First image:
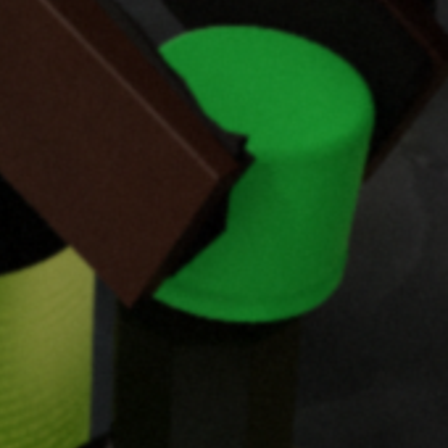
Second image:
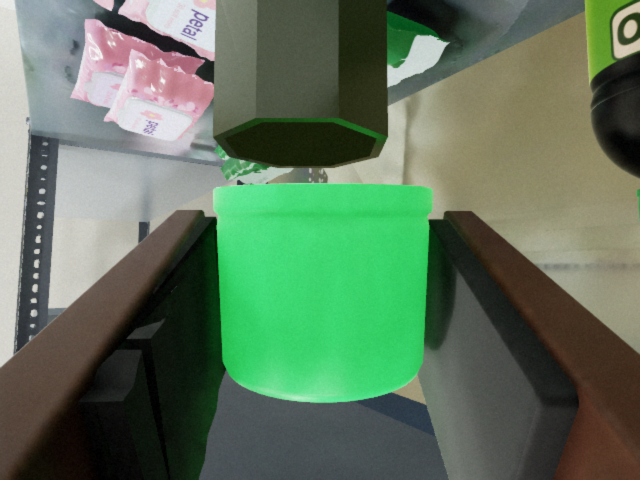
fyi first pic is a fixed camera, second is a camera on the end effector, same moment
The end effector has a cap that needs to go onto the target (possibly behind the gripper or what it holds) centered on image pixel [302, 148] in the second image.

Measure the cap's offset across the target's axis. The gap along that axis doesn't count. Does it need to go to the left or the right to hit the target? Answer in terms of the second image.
left

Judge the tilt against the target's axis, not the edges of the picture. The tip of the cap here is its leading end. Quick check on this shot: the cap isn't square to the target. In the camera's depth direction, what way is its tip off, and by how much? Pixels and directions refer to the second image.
Toward the camera, 8°

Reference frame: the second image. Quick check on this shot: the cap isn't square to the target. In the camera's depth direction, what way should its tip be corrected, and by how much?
Away from the camera, 8°

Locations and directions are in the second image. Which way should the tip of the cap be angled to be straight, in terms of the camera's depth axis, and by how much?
Away from the camera, 8°
